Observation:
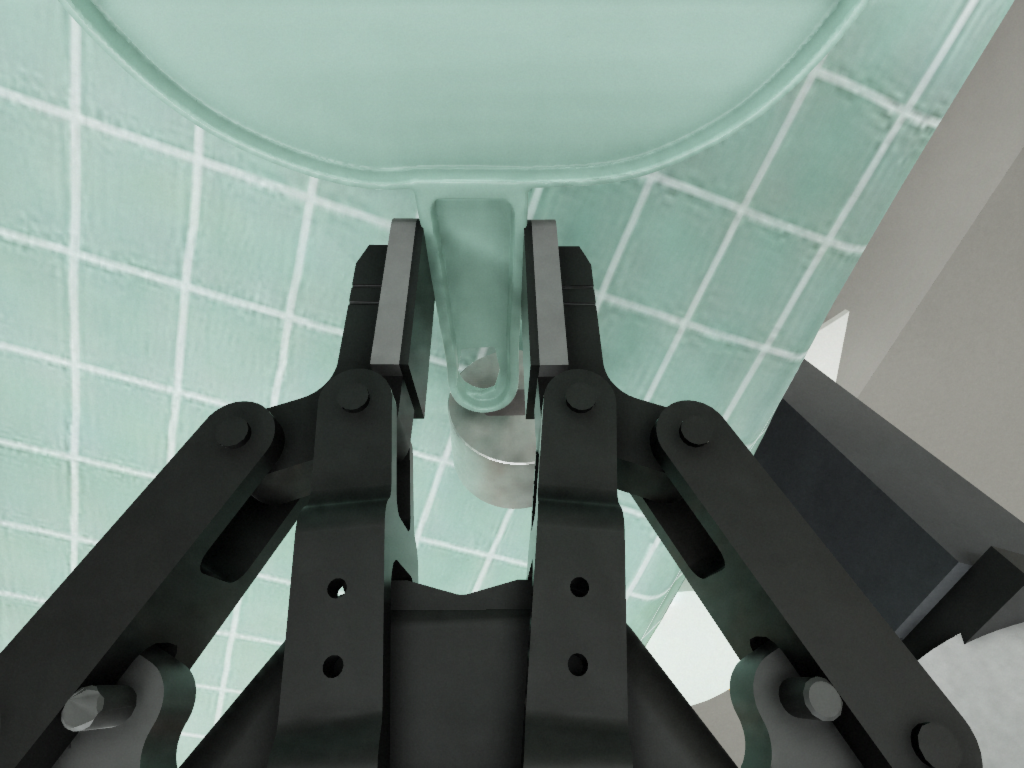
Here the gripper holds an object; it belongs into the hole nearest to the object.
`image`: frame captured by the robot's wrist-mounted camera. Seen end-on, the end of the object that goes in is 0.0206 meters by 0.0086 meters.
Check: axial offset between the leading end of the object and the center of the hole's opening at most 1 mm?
yes
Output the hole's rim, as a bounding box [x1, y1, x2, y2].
[482, 389, 553, 415]
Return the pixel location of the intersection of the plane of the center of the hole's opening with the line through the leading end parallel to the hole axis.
(484, 404)
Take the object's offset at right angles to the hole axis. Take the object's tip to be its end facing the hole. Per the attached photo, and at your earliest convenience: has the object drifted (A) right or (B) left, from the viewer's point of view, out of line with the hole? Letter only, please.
B
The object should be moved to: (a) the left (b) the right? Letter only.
b
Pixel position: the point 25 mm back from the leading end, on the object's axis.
(481, 353)
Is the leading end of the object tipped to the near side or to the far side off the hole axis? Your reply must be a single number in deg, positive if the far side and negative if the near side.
1
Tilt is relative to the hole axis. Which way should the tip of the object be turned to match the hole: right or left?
Left
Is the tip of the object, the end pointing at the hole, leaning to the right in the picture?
Yes
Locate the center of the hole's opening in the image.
(517, 402)
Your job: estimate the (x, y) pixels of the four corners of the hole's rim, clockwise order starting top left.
(482, 389), (550, 389), (553, 415), (483, 415)
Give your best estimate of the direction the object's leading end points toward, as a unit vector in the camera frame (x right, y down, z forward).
[-0.01, 0.58, 0.81]
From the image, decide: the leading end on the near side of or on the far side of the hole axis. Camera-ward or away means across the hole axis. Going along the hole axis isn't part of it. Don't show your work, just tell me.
near side
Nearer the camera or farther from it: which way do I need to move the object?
Farther from it.
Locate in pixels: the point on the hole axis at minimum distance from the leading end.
(517, 401)
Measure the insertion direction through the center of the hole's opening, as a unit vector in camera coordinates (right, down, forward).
[-0.04, 0.60, 0.80]
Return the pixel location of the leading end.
(484, 403)
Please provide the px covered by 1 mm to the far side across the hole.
2.6
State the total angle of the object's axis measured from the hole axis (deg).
2°
